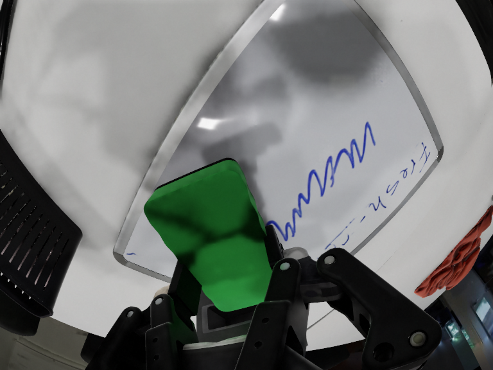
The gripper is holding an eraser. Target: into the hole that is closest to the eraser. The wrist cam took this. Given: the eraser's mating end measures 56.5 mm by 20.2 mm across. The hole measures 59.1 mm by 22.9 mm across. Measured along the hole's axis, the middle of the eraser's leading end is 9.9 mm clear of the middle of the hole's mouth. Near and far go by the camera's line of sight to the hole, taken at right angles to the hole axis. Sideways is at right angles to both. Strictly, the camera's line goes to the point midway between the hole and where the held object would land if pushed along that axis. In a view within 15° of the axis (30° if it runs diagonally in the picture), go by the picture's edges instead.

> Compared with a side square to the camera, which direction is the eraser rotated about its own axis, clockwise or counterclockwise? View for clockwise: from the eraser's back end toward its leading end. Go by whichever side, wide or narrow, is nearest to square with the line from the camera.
Clockwise
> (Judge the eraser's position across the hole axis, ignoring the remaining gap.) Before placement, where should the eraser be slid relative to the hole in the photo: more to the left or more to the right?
It should be slid more to the left.
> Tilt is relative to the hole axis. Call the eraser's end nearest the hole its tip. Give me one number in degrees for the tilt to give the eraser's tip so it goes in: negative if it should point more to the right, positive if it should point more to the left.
-8°
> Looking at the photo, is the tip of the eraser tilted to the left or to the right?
To the left.
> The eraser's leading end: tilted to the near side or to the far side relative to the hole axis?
Near side
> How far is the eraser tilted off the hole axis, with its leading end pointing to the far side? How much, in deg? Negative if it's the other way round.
-4
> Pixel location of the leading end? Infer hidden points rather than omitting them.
(254, 295)
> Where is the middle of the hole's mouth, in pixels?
(238, 310)
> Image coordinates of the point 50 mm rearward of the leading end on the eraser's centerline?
(227, 253)
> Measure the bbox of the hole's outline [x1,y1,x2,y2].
[207, 287, 275, 330]
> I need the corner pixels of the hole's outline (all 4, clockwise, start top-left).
(207, 307), (269, 287), (275, 312), (208, 330)
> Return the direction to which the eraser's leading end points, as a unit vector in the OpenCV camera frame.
[0.36, 0.84, 0.41]
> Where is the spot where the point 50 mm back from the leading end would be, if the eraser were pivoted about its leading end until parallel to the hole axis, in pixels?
(223, 262)
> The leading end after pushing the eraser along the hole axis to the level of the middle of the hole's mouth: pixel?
(259, 300)
